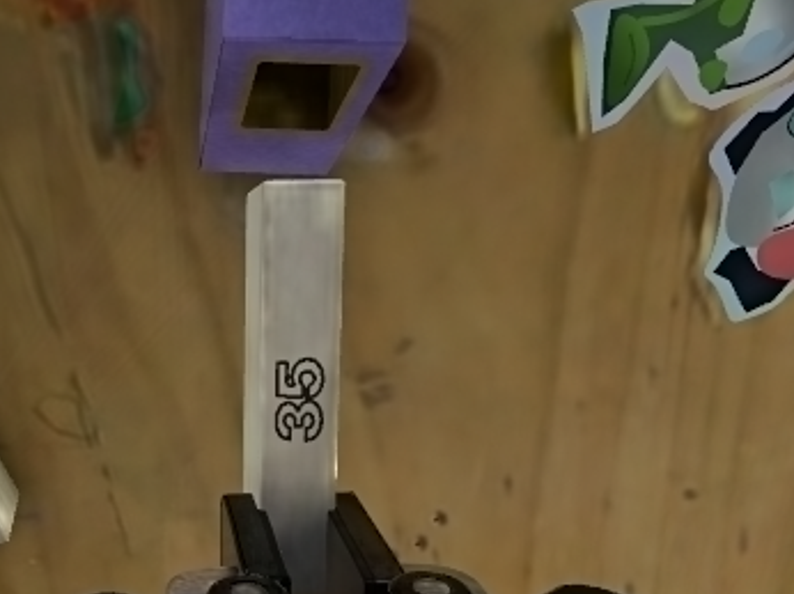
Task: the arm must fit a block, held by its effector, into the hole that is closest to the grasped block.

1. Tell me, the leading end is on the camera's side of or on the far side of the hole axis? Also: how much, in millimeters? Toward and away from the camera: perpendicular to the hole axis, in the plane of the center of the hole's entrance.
Camera's side, 4 mm
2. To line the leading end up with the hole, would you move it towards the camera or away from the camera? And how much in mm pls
Away, 4 mm
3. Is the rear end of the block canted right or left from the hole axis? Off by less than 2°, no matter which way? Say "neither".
neither
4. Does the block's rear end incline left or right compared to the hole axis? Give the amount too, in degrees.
Right, 1°
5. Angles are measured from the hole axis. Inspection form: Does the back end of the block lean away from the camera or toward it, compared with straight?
The back end leans 14° away from the camera.
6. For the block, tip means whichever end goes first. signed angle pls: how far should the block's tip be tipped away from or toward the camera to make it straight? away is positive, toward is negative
+14°
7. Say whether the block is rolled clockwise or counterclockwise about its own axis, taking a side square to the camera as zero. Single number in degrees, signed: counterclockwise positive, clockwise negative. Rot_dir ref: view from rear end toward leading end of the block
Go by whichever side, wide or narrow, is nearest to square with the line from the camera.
-9
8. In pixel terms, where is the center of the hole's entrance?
(296, 99)
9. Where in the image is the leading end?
(292, 186)
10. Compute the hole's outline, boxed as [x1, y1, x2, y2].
[240, 61, 362, 130]
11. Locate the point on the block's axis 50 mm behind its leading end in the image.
(286, 455)
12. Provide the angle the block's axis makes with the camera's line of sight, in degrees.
85°
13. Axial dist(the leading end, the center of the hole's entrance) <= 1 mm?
No
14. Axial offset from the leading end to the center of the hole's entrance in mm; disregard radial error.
18 mm
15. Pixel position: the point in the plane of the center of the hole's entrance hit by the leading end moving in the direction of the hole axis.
(295, 89)
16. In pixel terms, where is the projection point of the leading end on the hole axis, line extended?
(292, 193)
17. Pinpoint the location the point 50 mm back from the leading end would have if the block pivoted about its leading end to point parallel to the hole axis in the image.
(282, 461)
